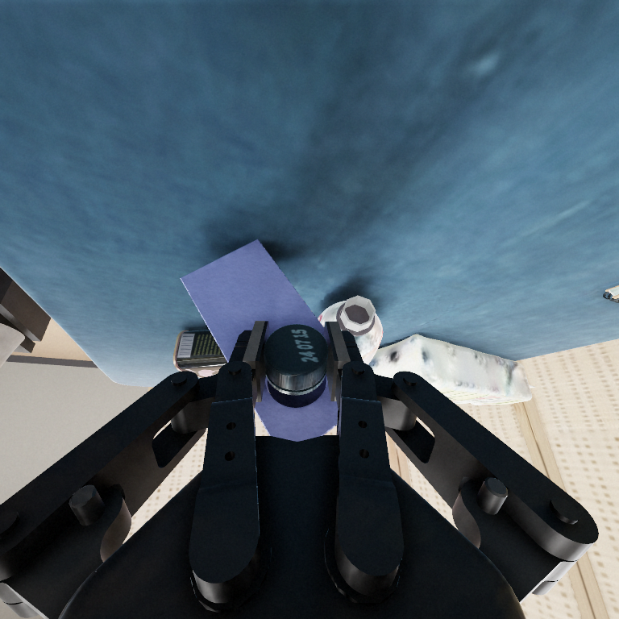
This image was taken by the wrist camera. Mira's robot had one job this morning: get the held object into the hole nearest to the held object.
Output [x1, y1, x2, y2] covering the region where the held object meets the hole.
[230, 290, 350, 410]
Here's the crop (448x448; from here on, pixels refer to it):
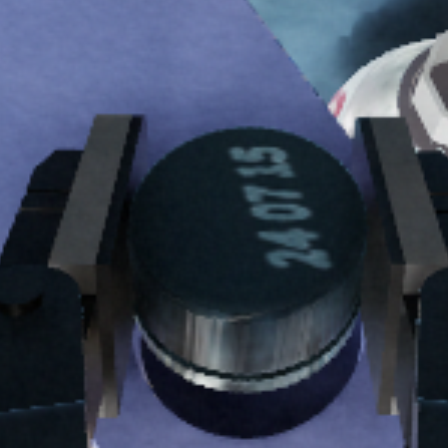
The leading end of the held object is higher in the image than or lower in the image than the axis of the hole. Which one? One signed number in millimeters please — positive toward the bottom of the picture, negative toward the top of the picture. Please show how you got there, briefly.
Leading end at [247, 288], hole at [250, 314]
Gap along the axis ≈ 10.1 mm
Pushed straight in, it lands at [249, 303]
Its miss has a component of 11.3 px toward the top of the picture
Scale that way ≈ 6.94 px/mm
Offset = 11.3 / 6.94 = 1.6 mm
Answer: -1.6
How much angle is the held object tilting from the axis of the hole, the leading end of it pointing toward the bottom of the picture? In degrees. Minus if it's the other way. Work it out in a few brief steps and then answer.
Leading end at [247, 288]
10 mm back along its center line: [249, 245]
If it were straight, that would be at [246, 270]
The difference has a component of 26.6 px toward the top of the picture
At about 7.67 px/mm, that's 26.6 / 7.67 = 3.5 mm
Its rear end leans asin(3.5 / 10) = 20° that way, so its leading end points toward the bottom of the picture
Answer: 20
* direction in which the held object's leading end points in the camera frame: [-0.06, 0.70, 0.71]
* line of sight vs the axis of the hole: 11°
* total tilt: 20°
